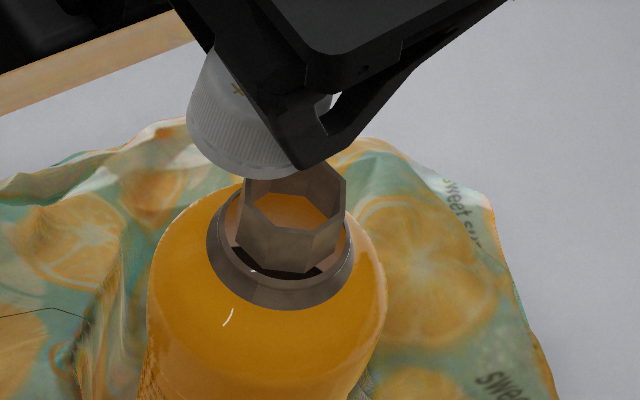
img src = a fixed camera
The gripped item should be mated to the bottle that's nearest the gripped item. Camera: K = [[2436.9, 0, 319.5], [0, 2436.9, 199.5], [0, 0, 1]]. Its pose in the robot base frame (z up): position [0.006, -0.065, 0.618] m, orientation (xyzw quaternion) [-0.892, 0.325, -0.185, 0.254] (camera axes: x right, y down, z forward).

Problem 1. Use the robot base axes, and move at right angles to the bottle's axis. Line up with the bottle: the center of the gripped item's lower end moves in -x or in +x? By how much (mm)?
6 mm +x
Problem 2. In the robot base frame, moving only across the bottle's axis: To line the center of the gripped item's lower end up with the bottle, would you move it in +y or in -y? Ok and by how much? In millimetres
13 mm -y
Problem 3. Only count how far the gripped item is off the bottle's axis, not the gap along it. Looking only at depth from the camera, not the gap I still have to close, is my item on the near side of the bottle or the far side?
It's on the far side.
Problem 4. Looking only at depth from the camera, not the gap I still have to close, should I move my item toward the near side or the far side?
Toward the near side.
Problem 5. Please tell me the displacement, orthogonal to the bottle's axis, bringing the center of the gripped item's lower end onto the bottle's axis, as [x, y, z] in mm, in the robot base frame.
[6.0, -12.5, 0.0]
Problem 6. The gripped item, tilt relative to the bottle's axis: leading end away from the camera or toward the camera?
Toward
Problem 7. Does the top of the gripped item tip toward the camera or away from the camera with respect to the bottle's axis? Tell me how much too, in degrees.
6° away
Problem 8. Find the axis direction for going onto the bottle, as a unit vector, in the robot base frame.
[0.00, 0.00, -1.00]
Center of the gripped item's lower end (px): (251, 128)
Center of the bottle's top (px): (295, 191)
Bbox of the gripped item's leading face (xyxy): [185, 78, 316, 180]
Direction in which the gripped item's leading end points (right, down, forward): [-0.25, 0.63, 0.74]
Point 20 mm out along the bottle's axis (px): (309, 141)
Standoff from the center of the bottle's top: 16 mm
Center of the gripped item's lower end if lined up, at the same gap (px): (306, 151)
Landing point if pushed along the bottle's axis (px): (241, 168)
